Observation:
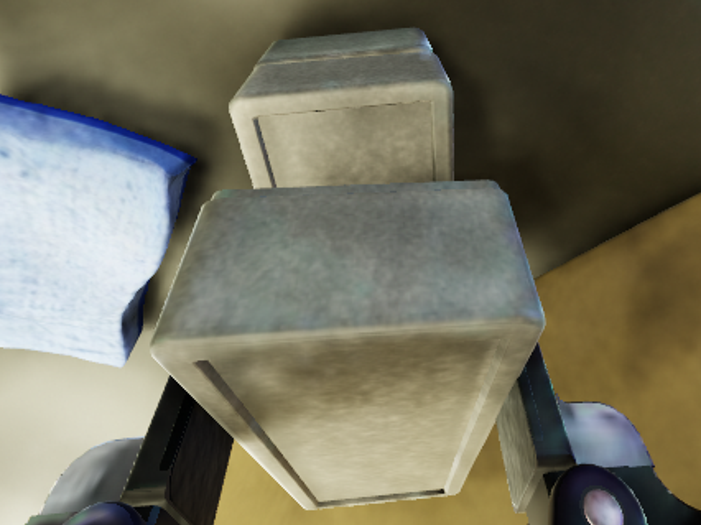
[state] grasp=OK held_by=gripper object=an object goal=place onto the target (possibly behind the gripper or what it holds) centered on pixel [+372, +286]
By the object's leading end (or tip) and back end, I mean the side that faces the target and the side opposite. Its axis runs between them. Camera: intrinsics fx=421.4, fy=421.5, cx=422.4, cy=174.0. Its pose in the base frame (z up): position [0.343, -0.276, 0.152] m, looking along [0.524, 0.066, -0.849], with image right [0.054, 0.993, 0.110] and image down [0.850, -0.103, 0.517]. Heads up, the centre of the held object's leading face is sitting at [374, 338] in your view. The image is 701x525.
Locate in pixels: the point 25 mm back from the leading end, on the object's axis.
[375, 440]
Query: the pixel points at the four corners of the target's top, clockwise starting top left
[221, 97], [454, 76], [459, 394], [323, 413]
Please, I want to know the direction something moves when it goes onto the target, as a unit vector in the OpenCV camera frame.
[-0.11, -0.52, 0.85]
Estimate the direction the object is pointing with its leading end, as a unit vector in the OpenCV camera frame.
[-0.09, -0.70, 0.71]
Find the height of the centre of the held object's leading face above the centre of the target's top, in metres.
0.0162 m
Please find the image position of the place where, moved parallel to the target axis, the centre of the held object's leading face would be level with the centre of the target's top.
[373, 294]
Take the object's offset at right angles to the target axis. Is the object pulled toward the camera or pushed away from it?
pushed
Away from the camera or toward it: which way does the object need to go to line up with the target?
toward
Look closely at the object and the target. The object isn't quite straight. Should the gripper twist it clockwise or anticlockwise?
anticlockwise
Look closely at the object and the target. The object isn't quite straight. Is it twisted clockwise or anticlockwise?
clockwise
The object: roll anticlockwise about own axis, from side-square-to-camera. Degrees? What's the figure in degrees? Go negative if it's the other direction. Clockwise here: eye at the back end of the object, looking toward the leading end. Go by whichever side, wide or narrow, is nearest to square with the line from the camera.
2
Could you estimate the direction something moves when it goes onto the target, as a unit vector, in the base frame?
[0.00, 0.00, -1.00]
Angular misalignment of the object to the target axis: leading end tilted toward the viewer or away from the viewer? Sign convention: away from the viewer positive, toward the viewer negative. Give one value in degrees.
-13
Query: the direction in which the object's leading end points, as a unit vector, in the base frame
[-0.22, 0.03, -0.97]
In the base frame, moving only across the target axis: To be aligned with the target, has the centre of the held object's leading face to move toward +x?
no
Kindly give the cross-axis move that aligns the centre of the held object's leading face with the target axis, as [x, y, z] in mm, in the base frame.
[-3.9, 0.0, 0.0]
